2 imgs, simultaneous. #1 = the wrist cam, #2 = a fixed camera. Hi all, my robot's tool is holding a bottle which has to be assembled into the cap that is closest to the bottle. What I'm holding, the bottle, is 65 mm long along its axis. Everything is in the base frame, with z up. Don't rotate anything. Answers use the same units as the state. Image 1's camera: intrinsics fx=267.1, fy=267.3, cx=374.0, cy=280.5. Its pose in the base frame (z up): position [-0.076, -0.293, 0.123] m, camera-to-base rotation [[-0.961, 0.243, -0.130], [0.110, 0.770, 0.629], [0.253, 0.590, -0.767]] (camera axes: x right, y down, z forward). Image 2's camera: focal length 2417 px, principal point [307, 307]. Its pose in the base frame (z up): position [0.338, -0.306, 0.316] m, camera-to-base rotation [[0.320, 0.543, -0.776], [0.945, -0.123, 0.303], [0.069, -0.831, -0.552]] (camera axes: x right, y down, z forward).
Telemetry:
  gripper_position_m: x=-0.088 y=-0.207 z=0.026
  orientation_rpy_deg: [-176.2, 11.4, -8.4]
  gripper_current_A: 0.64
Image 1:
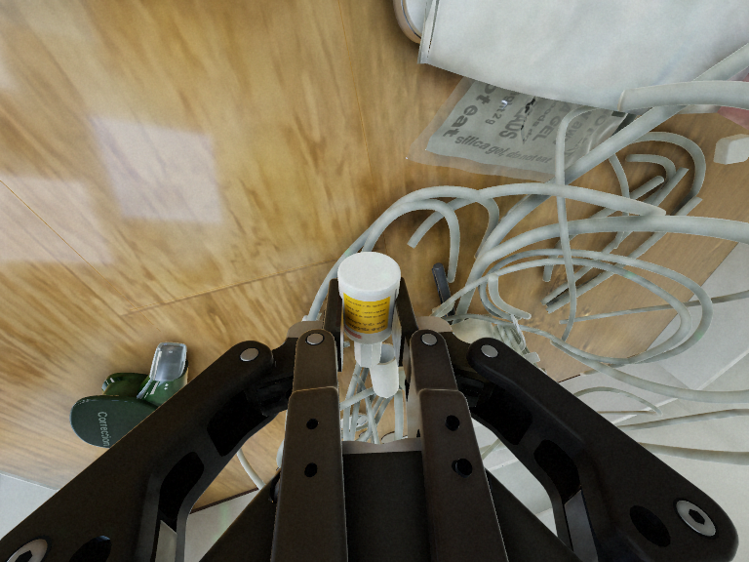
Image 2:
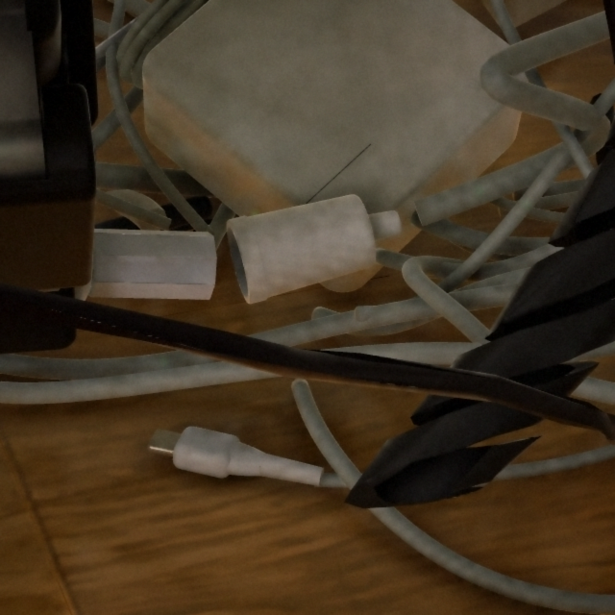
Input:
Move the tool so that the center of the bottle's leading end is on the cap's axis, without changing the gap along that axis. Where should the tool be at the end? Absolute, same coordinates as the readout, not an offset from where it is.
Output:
x=-0.098 y=-0.205 z=0.018
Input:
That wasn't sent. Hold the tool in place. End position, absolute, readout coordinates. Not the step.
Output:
x=-0.088 y=-0.207 z=0.026
